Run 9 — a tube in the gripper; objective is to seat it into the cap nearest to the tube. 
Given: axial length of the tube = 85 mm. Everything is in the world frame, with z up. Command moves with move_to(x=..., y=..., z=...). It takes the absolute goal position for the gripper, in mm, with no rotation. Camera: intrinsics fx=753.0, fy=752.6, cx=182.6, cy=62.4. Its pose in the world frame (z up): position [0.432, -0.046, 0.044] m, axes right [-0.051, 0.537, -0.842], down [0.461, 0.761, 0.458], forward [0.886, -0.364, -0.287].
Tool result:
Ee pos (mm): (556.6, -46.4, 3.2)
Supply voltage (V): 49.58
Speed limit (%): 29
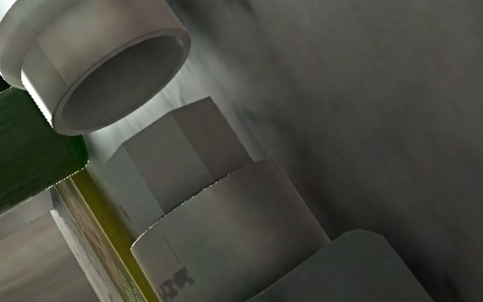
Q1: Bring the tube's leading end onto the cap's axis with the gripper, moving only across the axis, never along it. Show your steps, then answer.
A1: Now at (556.6, -46.4, 3.2)
Move by (-2.9, 0.0, 0.7)
x: 556.6 - 2.9 = 553.7
y: -46.4 + 0.0 = -46.4
z: 3.2 + 0.7 = 3.9
=> move_to(x=553.7, y=-46.4, z=3.9)
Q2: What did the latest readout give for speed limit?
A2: 29%
